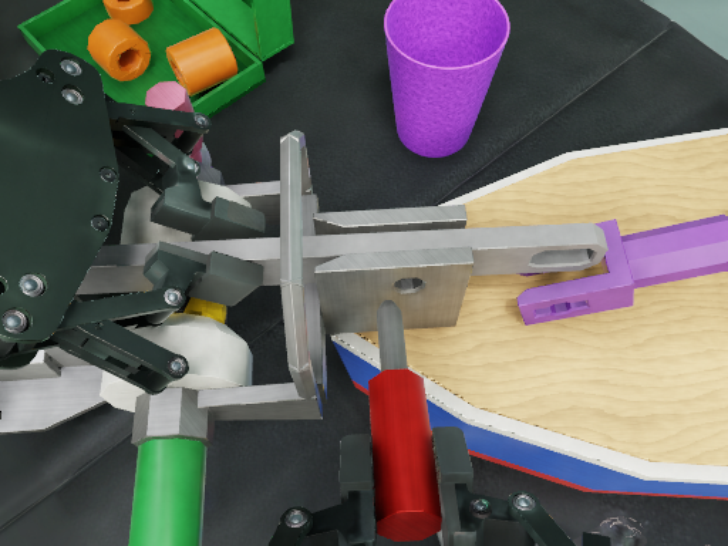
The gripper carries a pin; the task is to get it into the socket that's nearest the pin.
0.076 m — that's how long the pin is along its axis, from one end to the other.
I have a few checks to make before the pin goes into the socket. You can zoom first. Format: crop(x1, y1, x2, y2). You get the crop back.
crop(310, 270, 470, 430)
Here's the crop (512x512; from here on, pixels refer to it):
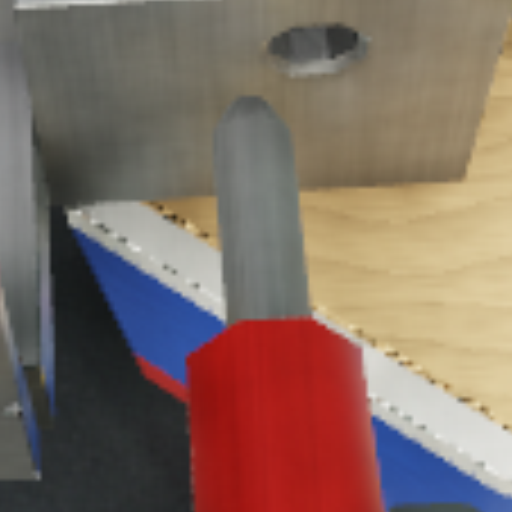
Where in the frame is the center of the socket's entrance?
x=314, y=49
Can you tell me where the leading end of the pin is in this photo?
x=248, y=108
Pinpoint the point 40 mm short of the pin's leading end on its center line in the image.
x=279, y=432
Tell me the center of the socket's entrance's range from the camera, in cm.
21.4 cm
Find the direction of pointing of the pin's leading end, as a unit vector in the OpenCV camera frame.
[-0.04, -0.69, 0.73]
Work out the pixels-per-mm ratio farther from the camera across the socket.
4.3
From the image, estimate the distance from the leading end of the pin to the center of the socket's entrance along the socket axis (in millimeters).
4.8 mm
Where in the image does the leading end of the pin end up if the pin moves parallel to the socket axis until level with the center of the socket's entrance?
x=245, y=66
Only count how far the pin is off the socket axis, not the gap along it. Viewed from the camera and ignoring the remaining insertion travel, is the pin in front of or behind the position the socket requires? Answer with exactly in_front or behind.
behind
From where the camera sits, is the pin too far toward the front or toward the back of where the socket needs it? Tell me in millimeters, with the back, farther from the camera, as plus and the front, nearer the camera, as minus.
+2.6 mm
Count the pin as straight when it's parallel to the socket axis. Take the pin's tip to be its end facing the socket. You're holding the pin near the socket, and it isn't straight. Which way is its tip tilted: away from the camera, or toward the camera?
away
